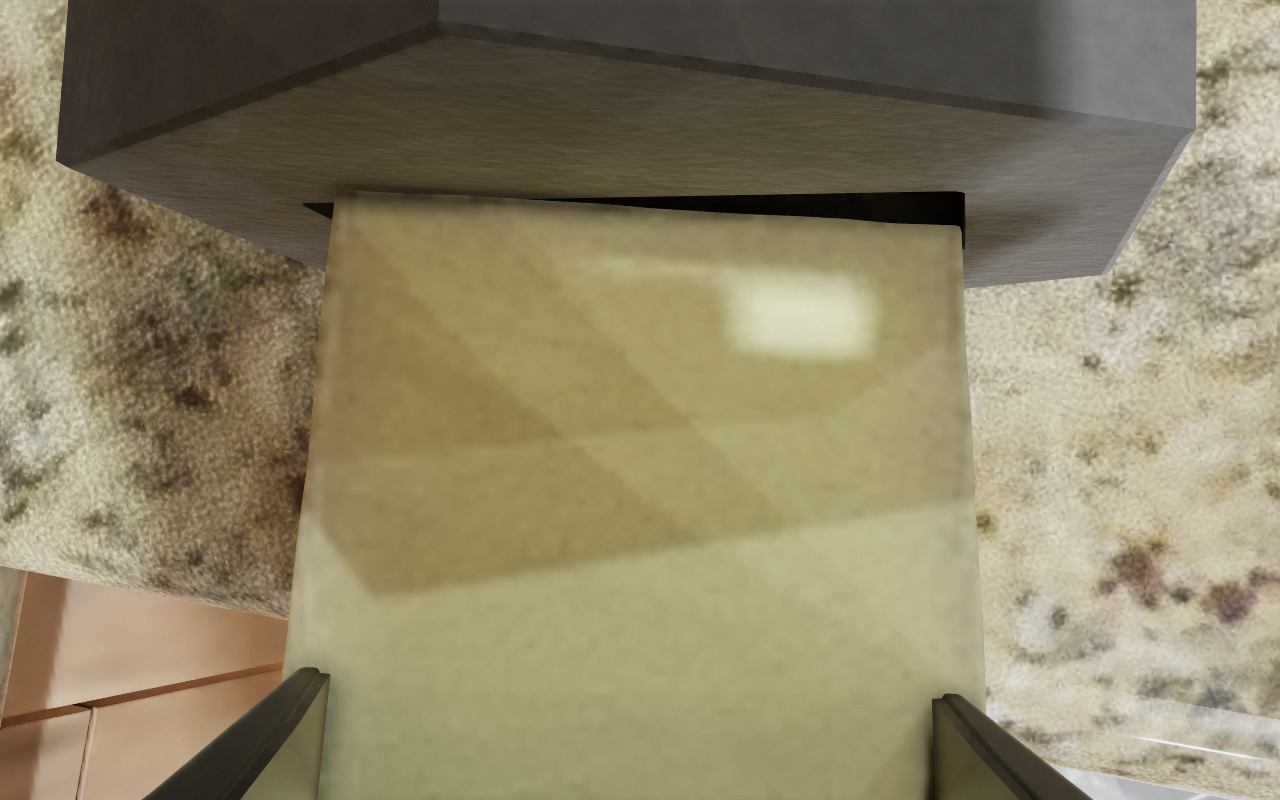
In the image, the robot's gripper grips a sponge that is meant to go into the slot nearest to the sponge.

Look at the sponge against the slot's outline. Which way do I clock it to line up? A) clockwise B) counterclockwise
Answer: B

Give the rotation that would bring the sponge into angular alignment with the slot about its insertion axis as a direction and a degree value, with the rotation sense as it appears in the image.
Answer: anticlockwise 17 deg

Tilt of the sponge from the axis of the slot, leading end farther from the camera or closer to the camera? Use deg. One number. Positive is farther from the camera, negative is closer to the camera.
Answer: 13

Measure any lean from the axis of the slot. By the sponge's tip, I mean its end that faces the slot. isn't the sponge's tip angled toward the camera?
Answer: no

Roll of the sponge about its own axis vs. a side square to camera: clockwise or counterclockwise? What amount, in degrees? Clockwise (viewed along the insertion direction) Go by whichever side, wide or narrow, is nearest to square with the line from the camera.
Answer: 3° clockwise

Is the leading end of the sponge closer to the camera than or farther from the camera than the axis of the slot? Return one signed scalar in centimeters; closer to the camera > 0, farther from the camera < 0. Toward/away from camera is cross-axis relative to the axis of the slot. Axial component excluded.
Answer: 0.04

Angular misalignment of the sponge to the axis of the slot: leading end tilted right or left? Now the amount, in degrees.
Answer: 0°

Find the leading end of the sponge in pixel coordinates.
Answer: (645, 250)

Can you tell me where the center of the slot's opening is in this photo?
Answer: (643, 227)

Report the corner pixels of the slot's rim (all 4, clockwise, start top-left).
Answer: (298, 203), (967, 190), (964, 250), (403, 255)

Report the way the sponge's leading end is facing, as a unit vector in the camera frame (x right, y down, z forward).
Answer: [0.03, -0.95, 0.31]

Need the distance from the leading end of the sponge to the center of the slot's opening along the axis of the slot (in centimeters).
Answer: 0.28

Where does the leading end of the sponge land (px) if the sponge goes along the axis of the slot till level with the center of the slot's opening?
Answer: (646, 226)
